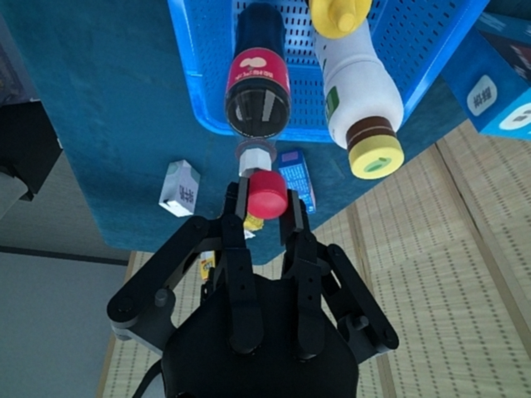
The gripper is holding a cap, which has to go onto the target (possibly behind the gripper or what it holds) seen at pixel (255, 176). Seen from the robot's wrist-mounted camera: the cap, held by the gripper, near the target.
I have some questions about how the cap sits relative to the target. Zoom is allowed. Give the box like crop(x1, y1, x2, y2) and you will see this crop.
crop(220, 140, 320, 240)
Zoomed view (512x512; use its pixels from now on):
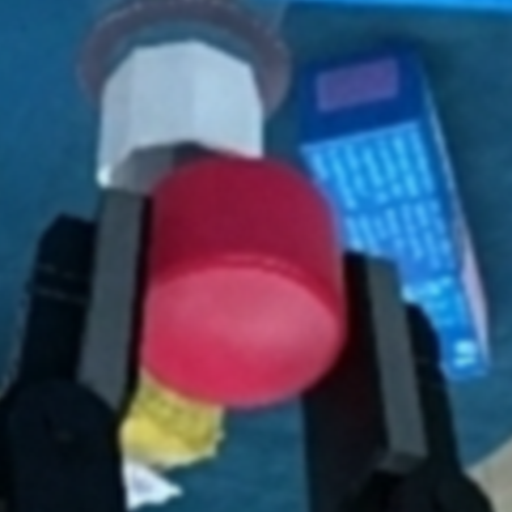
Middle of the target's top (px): [180, 185]
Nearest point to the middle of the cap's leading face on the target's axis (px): [178, 239]
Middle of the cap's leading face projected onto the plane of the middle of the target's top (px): [235, 183]
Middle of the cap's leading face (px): [235, 238]
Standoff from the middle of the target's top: 9.8 mm
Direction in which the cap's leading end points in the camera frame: [0.00, -0.70, 0.71]
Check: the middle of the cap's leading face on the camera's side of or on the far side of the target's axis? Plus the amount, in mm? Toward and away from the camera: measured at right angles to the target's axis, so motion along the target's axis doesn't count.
0.8 mm to the camera's side
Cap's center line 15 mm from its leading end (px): [235, 311]
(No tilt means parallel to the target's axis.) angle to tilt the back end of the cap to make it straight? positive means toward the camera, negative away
-14°
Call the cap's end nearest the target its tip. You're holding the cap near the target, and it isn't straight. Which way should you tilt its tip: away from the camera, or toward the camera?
toward
